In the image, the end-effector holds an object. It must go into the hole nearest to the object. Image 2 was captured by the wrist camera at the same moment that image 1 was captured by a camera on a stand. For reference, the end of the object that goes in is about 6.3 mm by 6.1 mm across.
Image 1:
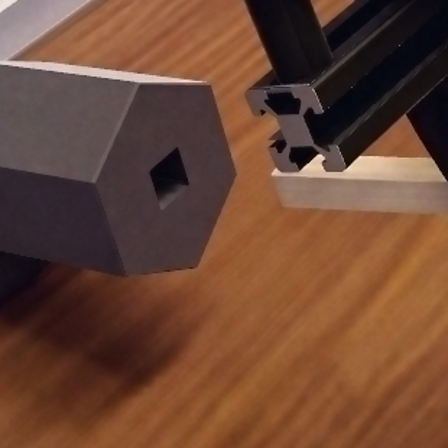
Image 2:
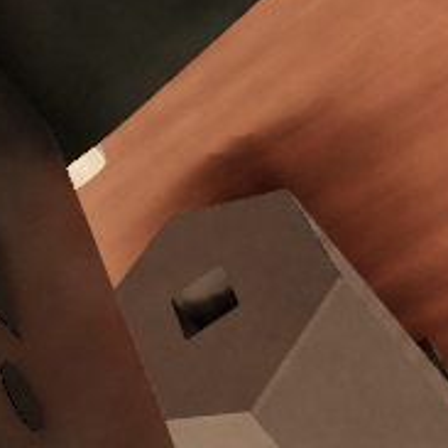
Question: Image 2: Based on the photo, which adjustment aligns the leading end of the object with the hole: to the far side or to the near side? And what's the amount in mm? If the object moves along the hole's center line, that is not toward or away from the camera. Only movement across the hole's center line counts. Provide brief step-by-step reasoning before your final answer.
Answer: Image 2: leading end at (83, 166), hole at (204, 301)
Image 1: leading end at (284, 180), hole at (169, 178)
Let g be the gap along the axis, d the offset away from image 2's camera, and s the offset to the right in image 2
s ≈ -0.5 mm
In image 2 it looks 18.0 mm out along the axis: 0.81 g + 0.58 d = 18.0
In image 1 it looks -2.7 mm across the axis (down is positive): 0.63 d + 0.78 s = -2.7
Solving: g = 24.8 mm, d = -3.7 mm
Answer: 3.7 mm to the far side
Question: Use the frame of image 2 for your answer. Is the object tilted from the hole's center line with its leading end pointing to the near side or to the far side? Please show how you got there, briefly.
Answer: Leading end at (83, 166)
10 mm back along its center line: (31, 108)
If it were straight, that would be at (28, 102)
The difference has a component of 5.2 px to the near side
At about 3.91 px/mm, that's 5.2 / 3.91 = 1.3 mm
Its rear end leans asin(1.3 / 10) = 7° that way, so its leading end points to the far side
Answer: far side
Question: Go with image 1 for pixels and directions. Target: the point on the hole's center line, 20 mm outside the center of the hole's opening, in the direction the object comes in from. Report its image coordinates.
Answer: (266, 194)
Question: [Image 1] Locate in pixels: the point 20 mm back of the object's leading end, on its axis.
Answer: (387, 182)
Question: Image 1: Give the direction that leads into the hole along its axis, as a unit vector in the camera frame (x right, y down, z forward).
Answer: [-0.82, -0.15, 0.56]
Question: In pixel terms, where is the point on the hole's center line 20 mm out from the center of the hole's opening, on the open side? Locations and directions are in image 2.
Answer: (100, 180)
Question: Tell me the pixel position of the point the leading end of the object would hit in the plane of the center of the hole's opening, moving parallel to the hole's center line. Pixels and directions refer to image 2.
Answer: (214, 320)
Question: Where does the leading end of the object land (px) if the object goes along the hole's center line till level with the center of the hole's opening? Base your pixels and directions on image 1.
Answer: (162, 160)
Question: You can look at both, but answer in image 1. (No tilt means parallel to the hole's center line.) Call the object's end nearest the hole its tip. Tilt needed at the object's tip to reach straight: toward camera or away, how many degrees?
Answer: Toward, 5°
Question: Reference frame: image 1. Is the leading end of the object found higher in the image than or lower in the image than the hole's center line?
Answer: higher
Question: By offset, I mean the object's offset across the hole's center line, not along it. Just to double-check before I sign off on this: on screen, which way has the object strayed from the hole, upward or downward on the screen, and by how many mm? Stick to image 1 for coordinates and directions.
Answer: Upward, 2.7 mm
